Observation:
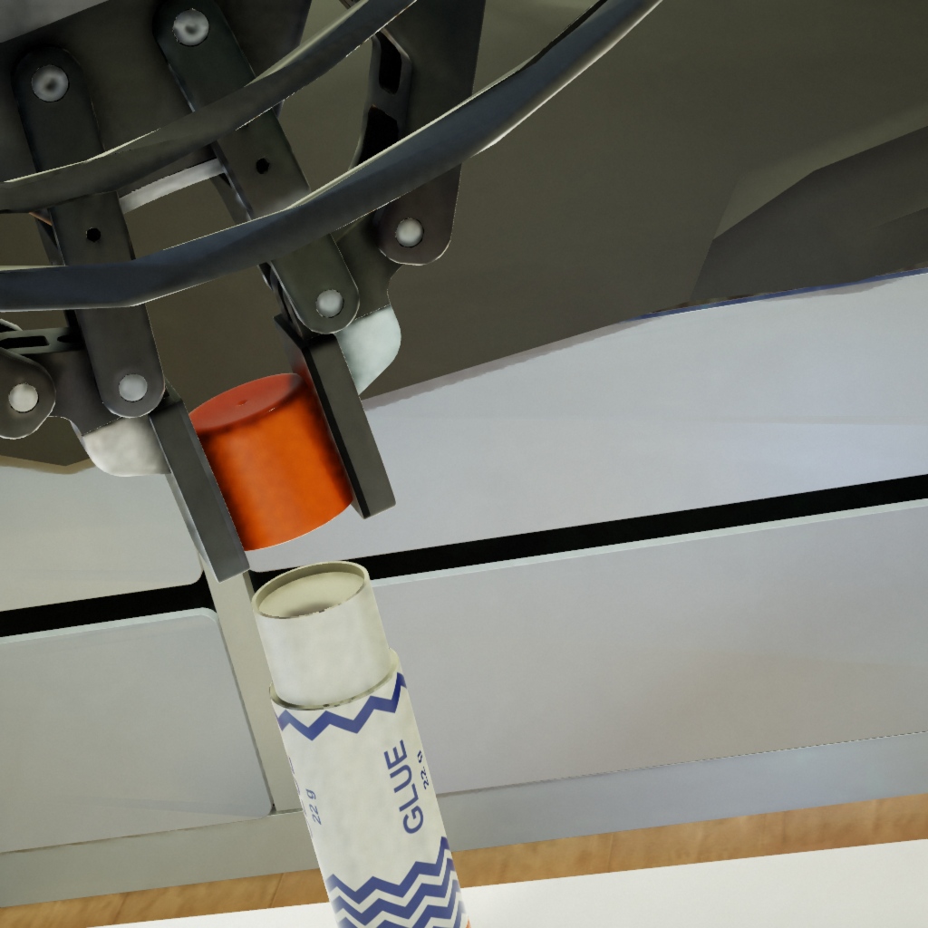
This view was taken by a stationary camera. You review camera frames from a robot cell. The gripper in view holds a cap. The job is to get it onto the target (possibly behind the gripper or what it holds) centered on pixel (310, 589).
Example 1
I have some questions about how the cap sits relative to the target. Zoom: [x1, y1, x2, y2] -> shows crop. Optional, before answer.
[160, 300, 550, 690]
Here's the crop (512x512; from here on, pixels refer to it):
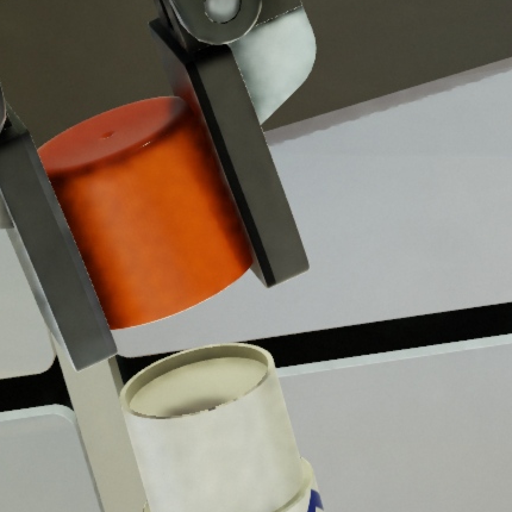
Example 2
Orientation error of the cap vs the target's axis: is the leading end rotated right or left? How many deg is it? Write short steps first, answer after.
Leading end at [169, 285]
20 mm back along its center line: [118, 162]
If it were straight, that would be at [134, 160]
The difference has a component of 16.2 px left
At about 7.03 px/mm, that's 16.2 / 7.03 = 2.3 mm
Its back end leans asin(2.3 / 20) = 7° that way, so its leading end points right
Answer: Right, 7°
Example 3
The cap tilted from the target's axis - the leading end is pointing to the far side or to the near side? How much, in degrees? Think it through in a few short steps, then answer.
Leading end at [169, 285]
20 mm back along its center line: [118, 162]
If it were straight, that would be at [134, 160]
The difference has a component of 3.5 px to the far side
At about 2.4 px/mm, that's 3.5 / 2.4 = 1.5 mm
Its back end leans asin(1.5 / 20) = 4° that way, so its leading end points to the near side
Answer: Near side, 4°
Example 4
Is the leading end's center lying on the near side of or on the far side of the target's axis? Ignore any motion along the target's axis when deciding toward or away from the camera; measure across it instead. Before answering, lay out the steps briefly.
Leading end at [169, 285], target at [196, 380]
Gap along the axis ≈ 17.0 mm
Pushed straight on, it lands at [198, 388]
Its miss has a component of 8.3 px to the near side
Scale that way ≈ 2.79 px/mm
Offset = 8.3 / 2.79 = 3.0 mm
Answer: Near side
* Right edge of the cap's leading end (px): [256, 250]
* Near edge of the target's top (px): [205, 412]
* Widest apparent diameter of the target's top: 158 px
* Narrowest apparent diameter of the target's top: 64 px
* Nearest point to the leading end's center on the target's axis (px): [167, 277]
